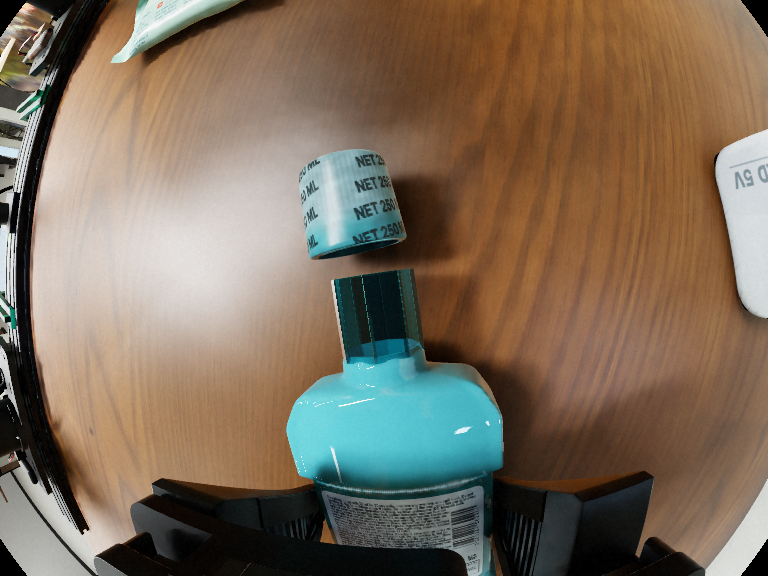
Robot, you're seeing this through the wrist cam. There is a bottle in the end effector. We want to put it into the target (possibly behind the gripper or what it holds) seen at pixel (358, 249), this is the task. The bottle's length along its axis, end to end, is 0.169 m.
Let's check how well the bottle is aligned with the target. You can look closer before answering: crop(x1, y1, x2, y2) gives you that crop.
crop(160, 200, 490, 530)
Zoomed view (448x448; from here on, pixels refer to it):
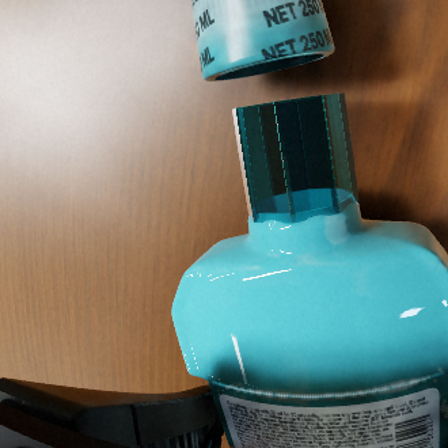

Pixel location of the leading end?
[286, 100]

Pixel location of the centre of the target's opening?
[269, 67]

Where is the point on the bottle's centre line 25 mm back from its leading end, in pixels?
[302, 203]

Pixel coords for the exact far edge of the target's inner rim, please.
[271, 71]

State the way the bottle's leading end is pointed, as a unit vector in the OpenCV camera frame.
[-0.15, -0.99, -0.03]

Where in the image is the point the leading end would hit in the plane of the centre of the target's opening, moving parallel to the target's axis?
[278, 63]

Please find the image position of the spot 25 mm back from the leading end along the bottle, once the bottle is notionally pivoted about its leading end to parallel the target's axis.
[309, 201]

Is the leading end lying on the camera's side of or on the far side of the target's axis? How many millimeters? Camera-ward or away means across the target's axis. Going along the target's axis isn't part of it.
Hard to tell from this view: somewhere between 9.0 mm to the camera's side and 6.0 mm to the far side. A closer look or another angle would help.

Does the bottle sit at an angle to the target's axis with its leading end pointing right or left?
Right

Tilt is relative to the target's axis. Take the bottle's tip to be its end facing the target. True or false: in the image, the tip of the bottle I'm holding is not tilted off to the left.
True
